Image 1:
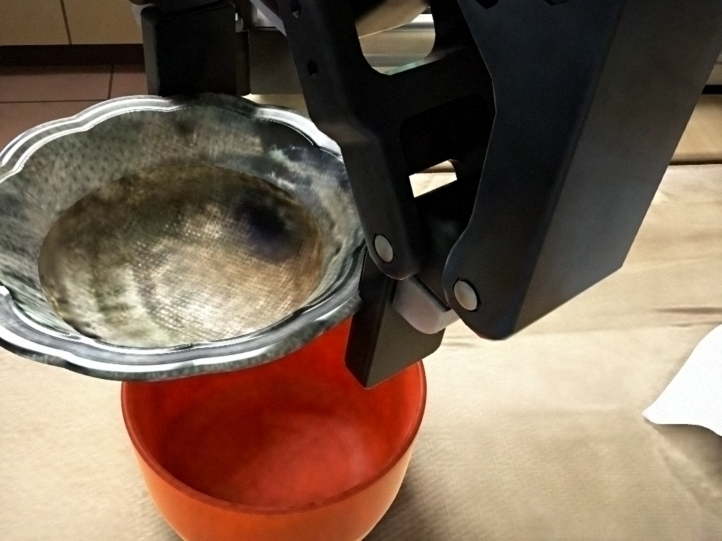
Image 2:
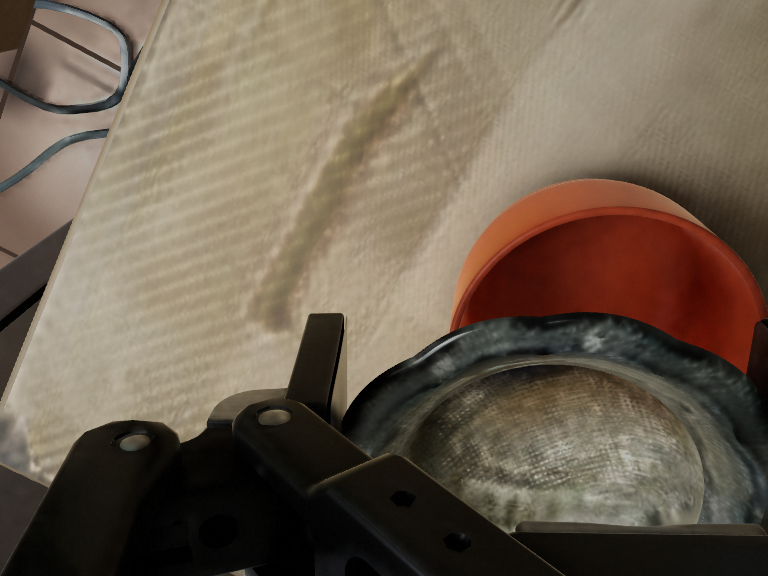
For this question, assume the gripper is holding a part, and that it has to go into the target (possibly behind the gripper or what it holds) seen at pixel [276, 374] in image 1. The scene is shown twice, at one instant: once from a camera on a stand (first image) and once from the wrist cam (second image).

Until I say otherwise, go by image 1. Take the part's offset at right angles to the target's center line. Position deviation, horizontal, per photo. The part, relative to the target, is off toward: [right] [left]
Left
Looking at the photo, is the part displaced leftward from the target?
Yes
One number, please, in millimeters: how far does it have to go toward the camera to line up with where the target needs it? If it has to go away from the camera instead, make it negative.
+7.9 mm
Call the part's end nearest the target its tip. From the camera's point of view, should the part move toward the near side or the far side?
Toward the near side.
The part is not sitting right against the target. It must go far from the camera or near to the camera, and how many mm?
Near to the camera, by 7.9 mm.
